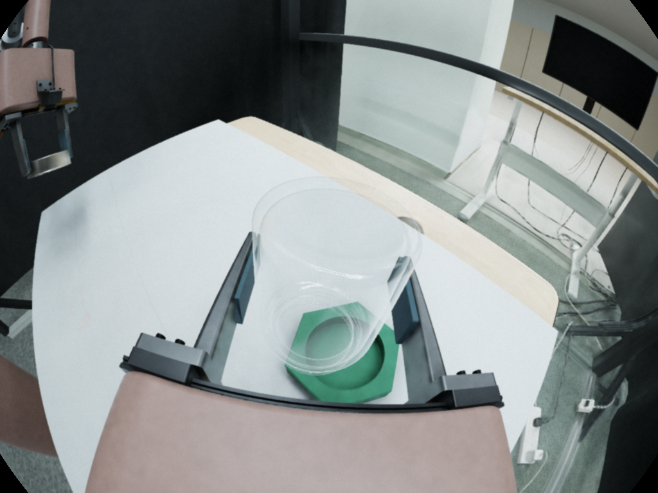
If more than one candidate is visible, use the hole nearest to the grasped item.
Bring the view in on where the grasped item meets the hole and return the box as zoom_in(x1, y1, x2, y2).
zoom_in(190, 130, 480, 420)
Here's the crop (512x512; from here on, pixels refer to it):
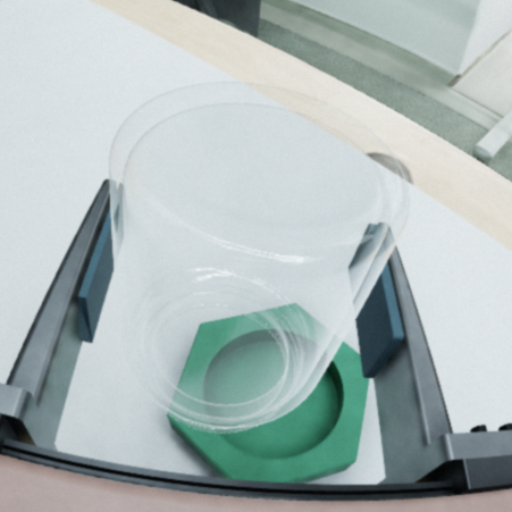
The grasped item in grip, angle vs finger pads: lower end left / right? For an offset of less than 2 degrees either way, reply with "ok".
ok
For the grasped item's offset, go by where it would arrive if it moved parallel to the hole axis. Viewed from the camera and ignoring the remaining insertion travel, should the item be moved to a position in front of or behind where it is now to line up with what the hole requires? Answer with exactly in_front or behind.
behind
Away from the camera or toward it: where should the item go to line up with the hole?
Away from it
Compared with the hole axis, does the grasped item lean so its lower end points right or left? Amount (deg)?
Left, 6 degrees
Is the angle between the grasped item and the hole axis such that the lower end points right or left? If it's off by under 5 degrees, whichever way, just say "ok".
Left
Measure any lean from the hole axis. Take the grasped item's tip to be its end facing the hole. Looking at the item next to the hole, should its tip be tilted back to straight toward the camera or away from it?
Its tip should be tilted back away from the camera.
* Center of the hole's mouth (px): [273, 390]
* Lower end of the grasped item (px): [218, 363]
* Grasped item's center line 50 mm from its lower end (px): [236, 285]
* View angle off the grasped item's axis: 31 degrees
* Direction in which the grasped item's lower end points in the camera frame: [-0.16, 0.75, 0.64]
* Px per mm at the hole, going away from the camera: 2.0
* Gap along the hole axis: 31.2 mm
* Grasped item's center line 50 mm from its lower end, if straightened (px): [216, 298]
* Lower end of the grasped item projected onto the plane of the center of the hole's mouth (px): [218, 390]
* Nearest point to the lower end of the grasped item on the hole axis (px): [281, 363]
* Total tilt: 10 degrees
